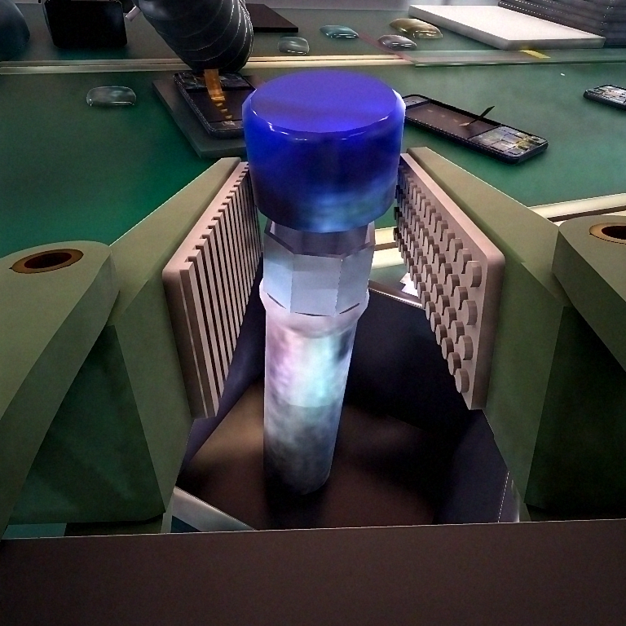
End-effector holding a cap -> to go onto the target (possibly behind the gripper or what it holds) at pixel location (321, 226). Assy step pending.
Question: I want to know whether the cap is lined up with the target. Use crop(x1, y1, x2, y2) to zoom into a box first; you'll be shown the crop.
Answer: crop(180, 70, 450, 340)
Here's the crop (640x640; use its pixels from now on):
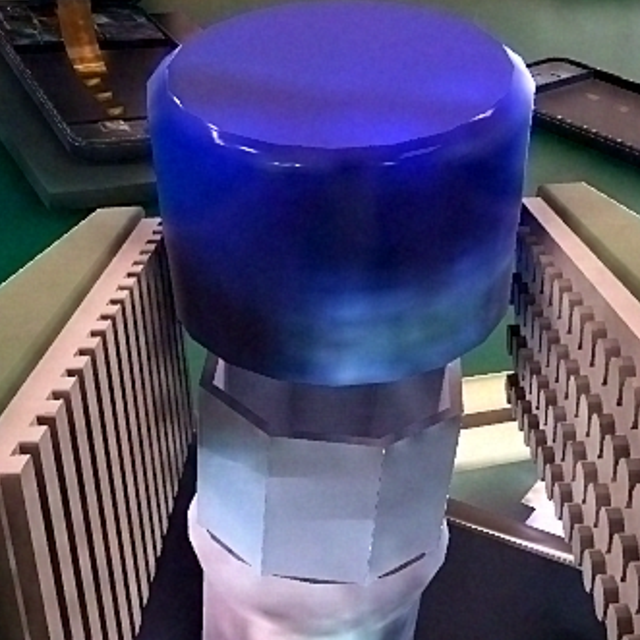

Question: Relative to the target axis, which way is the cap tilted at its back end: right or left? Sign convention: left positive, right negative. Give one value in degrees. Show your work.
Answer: Leading end at (340, 281)
20 mm back along its center line: (339, 84)
If it were straight, that would be at (361, 76)
The difference has a component of 20.4 px left
At about 11.22 px/mm, that's 20.4 / 11.22 = 1.8 mm
Its back end leans asin(1.8 / 20) = 5° that way, so its leading end points right
Answer: 5

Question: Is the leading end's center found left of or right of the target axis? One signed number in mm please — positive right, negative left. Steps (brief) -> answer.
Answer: Leading end at (340, 281), target at (334, 370)
Gap along the axis ≈ 8.9 mm
Pushed straight on, it lands at (332, 358)
Its miss has a component of 2.6 px left
Scale that way ≈ 9.51 px/mm
Offset = 2.6 / 9.51 = 0.3 mm
Answer: -0.3

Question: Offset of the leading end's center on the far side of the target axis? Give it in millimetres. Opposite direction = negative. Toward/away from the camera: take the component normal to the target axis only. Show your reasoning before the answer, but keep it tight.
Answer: Leading end at (340, 281), target at (334, 370)
Gap along the axis ≈ 8.9 mm
Pushed straight on, it lands at (332, 358)
Its miss has a component of 10.8 px away from the camera
Scale that way ≈ 4.86 px/mm
Offset = 10.8 / 4.86 = 2.2 mm
Answer: 2.2

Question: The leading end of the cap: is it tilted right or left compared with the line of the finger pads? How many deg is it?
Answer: Left, 2 deg

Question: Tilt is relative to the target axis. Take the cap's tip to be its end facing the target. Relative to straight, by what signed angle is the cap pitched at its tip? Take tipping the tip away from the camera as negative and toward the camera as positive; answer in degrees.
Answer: -6°

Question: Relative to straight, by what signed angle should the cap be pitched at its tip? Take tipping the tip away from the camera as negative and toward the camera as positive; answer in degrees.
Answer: +6°
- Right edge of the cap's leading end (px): (512, 285)
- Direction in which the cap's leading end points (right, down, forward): [0.02, 0.69, 0.73]
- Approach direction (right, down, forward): [-0.08, 0.76, 0.65]
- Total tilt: 8 deg
